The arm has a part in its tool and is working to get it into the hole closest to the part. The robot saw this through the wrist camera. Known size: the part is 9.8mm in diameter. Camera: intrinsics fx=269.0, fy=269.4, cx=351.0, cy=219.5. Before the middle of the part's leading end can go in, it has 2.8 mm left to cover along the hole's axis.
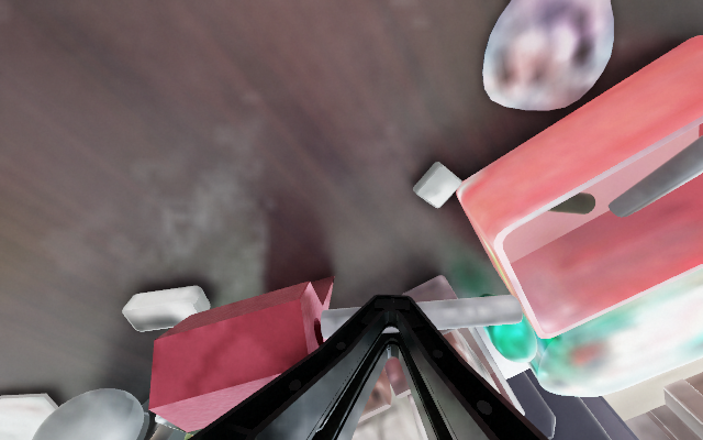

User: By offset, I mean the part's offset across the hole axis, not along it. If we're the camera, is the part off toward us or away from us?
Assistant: toward us

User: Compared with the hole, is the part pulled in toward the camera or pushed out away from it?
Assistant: Pulled in

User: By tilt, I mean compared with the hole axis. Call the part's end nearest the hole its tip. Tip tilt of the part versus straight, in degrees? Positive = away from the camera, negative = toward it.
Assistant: -4°

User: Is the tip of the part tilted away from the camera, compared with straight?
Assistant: No

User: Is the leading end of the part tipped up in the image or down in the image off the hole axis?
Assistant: up

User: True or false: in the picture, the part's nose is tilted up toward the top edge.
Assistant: True

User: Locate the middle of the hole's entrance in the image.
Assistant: (318, 332)

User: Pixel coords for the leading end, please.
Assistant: (322, 324)

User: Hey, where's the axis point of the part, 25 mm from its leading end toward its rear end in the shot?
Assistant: (390, 318)

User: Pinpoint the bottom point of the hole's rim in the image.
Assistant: (322, 348)

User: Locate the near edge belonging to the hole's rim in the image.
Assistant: (314, 333)

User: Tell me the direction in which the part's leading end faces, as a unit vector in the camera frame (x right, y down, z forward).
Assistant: [-1.00, 0.09, 0.03]

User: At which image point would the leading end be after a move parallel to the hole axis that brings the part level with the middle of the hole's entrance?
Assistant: (315, 326)
